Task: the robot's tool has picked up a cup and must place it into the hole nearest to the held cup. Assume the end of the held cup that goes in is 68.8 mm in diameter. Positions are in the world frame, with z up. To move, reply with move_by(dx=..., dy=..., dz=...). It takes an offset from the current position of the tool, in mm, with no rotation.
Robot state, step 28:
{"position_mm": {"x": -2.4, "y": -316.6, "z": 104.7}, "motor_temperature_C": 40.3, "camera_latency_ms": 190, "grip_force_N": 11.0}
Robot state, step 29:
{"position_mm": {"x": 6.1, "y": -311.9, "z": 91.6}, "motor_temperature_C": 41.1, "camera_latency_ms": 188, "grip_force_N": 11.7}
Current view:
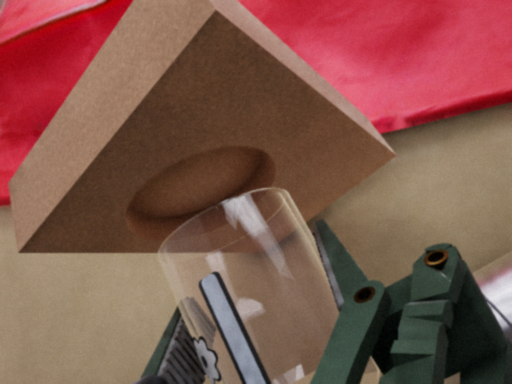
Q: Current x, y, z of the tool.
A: {"x": 6.1, "y": -311.9, "z": 91.6}
